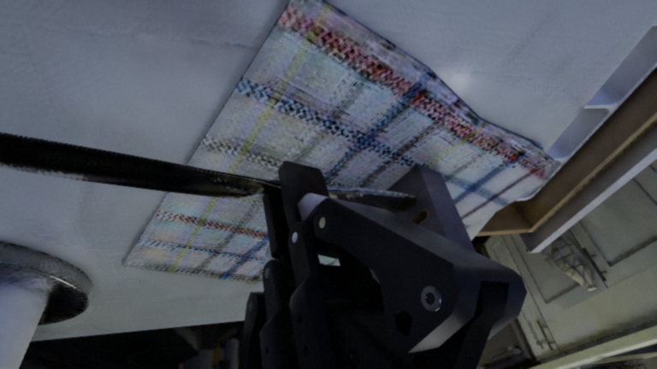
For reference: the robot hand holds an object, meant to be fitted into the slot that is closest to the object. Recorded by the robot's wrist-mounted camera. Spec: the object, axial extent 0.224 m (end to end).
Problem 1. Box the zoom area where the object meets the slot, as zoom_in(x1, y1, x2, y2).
zoom_in(330, 130, 450, 250)
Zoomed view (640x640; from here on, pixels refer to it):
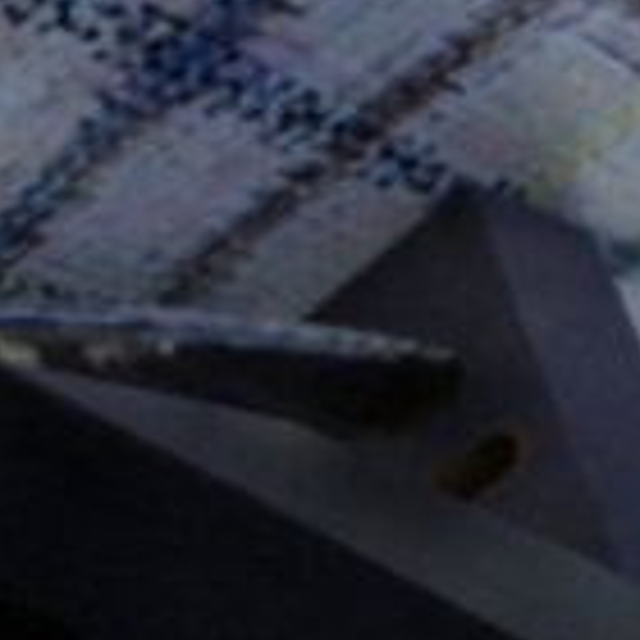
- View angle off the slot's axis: 44°
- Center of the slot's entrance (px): (455, 484)
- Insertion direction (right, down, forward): [0.82, 0.27, 0.50]

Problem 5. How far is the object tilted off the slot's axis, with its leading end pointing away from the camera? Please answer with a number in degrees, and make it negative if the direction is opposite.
8

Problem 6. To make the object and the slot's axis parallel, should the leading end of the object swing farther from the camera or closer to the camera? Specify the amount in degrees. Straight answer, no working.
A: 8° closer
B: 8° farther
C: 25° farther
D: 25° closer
A
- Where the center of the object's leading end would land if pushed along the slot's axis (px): (443, 405)
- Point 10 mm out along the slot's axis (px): (398, 467)
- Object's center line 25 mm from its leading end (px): (303, 381)

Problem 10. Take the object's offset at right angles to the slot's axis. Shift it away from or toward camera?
Toward

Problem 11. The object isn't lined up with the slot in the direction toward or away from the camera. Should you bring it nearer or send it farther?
Nearer
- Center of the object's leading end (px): (433, 401)
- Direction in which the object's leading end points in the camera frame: [0.78, 0.13, 0.62]
